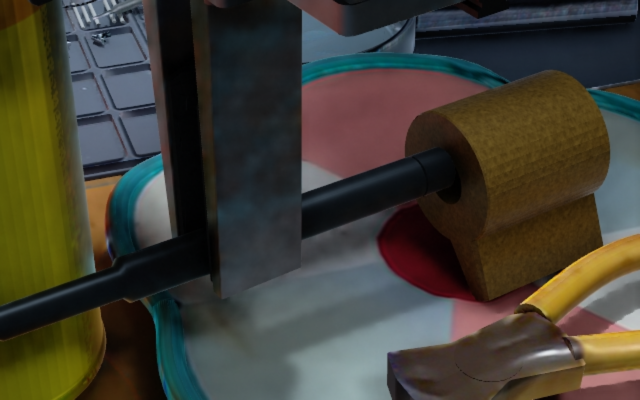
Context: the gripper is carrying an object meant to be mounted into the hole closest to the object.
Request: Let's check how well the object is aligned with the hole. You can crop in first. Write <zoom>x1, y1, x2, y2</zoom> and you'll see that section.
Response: <zoom>300, 90, 500, 290</zoom>
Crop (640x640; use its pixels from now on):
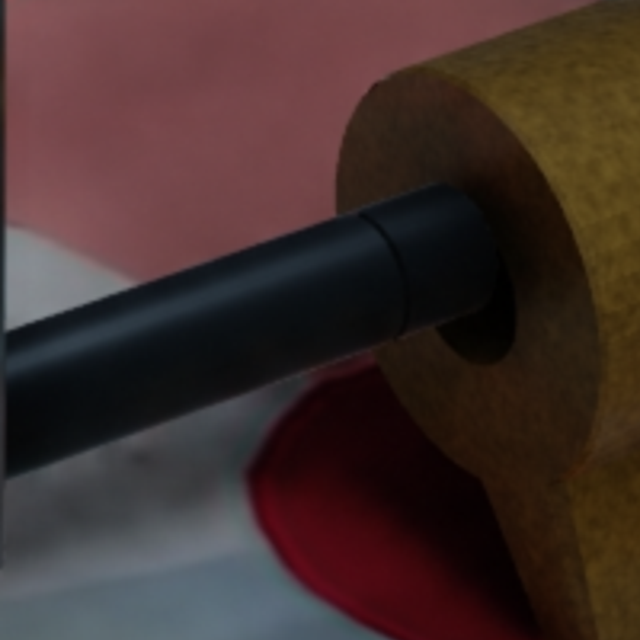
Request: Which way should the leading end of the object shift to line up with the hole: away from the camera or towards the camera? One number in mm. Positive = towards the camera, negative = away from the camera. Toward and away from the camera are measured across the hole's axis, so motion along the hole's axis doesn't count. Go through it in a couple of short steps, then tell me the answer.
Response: Leading end at [459, 245], hole at [462, 283]
Gap along the axis ≈ 1.1 mm
Pushed straight in, it lands at [469, 241]
Its miss has a component of 21.0 px towards the camera
Scale that way ≈ 6.14 px/mm
Offset = 21.0 / 6.14 = 3.4 mm
Answer: -3.4
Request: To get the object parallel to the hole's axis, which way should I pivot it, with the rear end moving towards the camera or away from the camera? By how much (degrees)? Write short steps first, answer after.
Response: If it were straight, the object would be seen about 58° from end-on
It's seen about 57° from end-on
Its rear end leans 58 - 57 = 1° towards the camera, so its leading end points away from the camera
Answer: away, 1 degree
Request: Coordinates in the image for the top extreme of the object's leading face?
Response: [436, 181]
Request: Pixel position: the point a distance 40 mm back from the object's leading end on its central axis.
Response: [71, 383]
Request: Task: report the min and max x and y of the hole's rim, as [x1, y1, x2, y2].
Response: [411, 199, 516, 366]
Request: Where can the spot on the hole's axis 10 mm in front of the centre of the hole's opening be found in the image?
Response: [369, 318]
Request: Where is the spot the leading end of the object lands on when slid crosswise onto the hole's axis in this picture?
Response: [453, 287]
